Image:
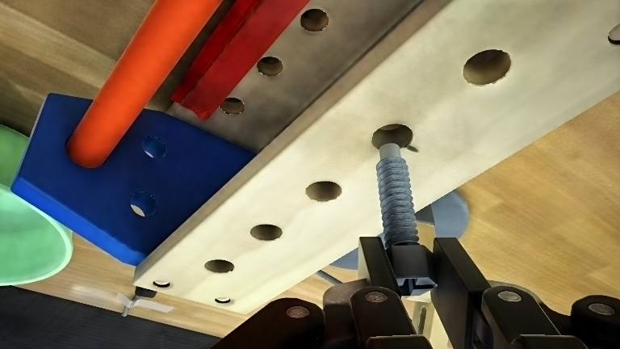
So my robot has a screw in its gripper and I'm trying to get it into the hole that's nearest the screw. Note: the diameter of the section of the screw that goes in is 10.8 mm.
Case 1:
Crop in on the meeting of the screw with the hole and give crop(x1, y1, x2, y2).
crop(310, 100, 490, 280)
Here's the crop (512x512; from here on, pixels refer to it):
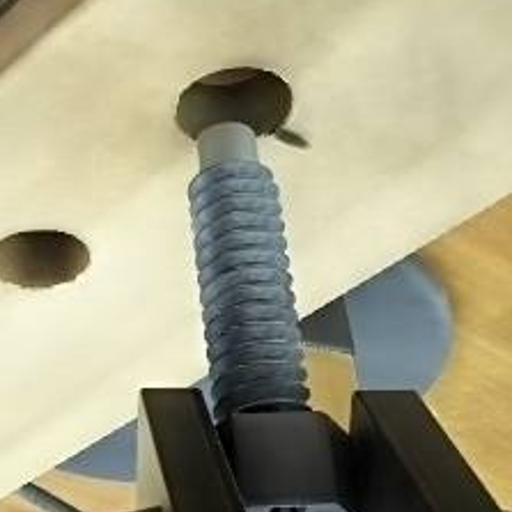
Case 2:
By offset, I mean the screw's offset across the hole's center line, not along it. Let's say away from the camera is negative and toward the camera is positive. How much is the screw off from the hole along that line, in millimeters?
-2.1 mm
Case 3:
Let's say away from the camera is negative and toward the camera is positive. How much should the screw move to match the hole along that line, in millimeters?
+2.1 mm
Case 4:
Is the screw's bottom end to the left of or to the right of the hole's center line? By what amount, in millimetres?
Left, 1.6 mm
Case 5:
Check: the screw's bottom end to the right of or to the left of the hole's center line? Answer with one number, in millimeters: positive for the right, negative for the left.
-1.6
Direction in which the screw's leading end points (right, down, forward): [-0.03, -0.85, 0.52]
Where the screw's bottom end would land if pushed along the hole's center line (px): (223, 120)
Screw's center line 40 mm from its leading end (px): (265, 434)
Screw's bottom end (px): (225, 136)
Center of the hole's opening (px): (234, 107)
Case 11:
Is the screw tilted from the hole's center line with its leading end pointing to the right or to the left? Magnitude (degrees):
Right, 1 degree
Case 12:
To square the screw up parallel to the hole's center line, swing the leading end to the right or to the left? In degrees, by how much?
Left, 1 degree
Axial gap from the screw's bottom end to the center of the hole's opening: 2.6 mm
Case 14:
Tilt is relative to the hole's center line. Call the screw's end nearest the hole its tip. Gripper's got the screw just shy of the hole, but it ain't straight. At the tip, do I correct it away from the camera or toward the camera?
Away
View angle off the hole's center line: 50 degrees
